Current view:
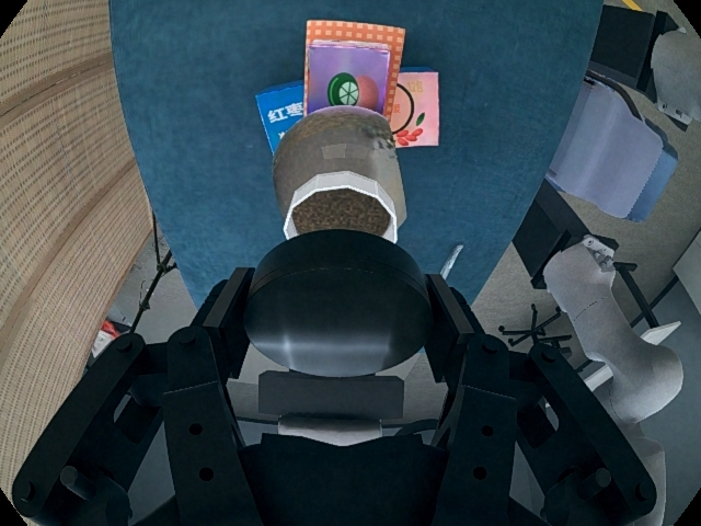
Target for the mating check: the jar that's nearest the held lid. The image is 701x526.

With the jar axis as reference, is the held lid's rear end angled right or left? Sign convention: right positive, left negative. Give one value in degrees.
1
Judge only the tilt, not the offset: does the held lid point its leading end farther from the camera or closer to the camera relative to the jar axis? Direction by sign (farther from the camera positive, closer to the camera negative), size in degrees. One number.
4
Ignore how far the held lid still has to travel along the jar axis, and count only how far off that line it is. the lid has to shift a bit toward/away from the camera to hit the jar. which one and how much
away, 7.9 mm
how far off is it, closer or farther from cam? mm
closer, 7.9 mm
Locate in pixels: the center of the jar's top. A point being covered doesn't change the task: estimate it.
(340, 234)
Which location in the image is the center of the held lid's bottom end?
(338, 299)
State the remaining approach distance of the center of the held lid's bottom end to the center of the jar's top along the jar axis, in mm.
46.1 mm
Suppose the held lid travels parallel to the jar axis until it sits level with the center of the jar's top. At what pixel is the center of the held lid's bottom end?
(340, 222)
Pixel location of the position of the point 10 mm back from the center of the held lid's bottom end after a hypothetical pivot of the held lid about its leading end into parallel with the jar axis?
(337, 322)
